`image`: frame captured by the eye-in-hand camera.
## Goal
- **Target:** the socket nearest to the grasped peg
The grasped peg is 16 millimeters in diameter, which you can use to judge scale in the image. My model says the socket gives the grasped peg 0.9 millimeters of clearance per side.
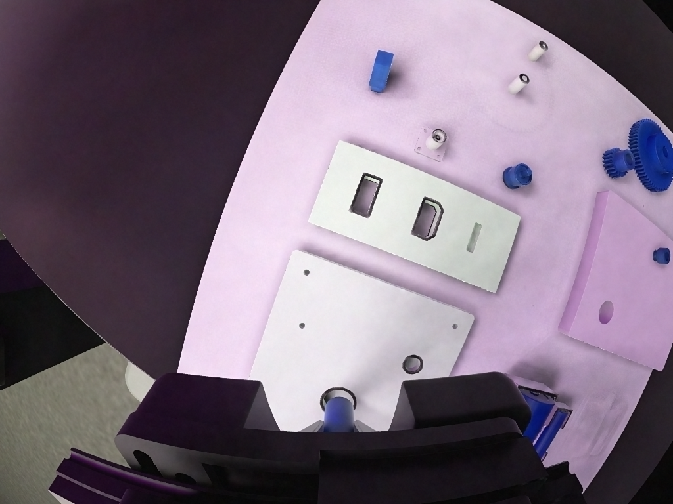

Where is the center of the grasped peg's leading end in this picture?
(339, 408)
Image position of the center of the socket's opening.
(338, 403)
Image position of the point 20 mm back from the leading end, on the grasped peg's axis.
(338, 426)
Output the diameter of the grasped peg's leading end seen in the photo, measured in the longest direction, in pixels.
28 px
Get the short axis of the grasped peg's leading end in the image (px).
24 px
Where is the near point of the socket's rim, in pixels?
(338, 389)
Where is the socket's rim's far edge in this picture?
(338, 415)
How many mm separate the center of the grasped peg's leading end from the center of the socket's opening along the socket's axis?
10.1 mm
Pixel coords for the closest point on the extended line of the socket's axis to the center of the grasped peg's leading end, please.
(338, 411)
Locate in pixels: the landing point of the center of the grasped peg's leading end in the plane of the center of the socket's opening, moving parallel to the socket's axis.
(339, 400)
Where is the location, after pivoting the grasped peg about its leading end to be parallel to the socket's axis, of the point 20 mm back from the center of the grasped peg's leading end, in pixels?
(338, 427)
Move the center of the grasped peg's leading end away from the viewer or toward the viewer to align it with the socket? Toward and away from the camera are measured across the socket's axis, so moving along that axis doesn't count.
away
